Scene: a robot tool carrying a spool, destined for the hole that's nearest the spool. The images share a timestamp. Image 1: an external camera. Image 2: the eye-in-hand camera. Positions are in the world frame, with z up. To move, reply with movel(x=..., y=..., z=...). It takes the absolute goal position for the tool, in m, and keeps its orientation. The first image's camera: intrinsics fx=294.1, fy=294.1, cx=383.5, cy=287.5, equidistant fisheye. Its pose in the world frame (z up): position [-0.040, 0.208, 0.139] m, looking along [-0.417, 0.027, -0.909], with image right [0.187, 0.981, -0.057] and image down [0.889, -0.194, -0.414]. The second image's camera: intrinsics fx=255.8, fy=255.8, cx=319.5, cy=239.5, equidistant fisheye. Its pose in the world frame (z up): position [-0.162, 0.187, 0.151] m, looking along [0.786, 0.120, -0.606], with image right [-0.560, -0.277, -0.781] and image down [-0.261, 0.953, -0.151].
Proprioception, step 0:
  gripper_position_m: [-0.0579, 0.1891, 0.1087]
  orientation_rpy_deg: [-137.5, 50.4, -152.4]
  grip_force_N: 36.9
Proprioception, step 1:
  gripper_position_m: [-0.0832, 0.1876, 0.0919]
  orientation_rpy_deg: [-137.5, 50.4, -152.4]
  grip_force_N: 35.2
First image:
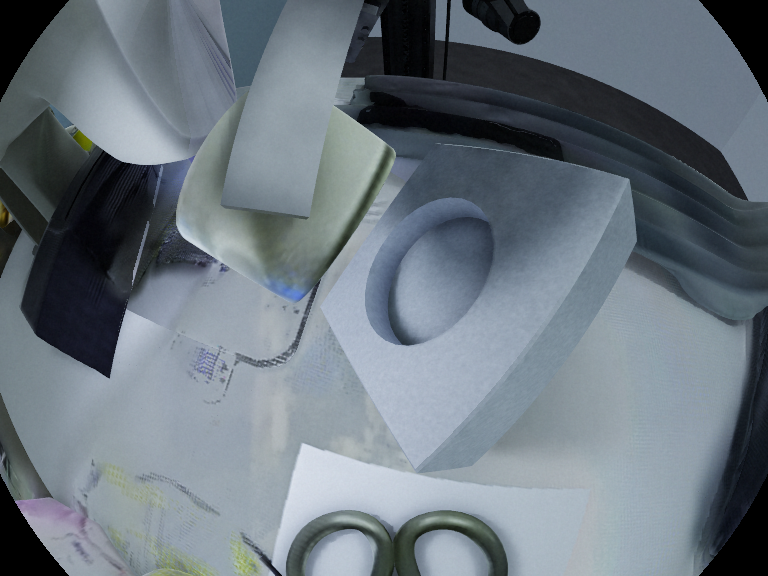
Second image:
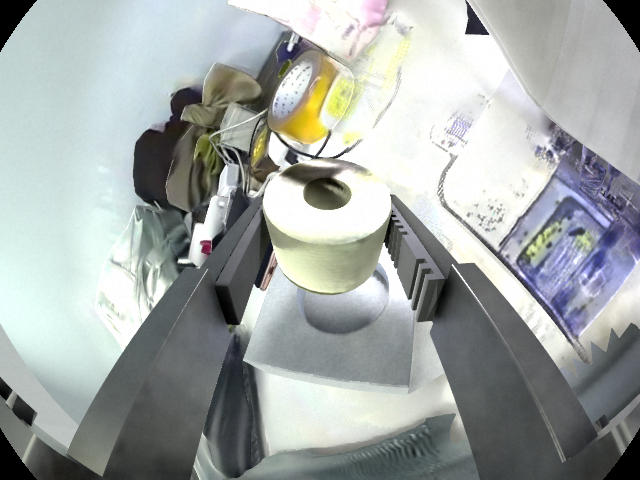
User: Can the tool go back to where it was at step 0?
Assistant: movel(x=-0.0579, y=0.1891, z=0.1087)
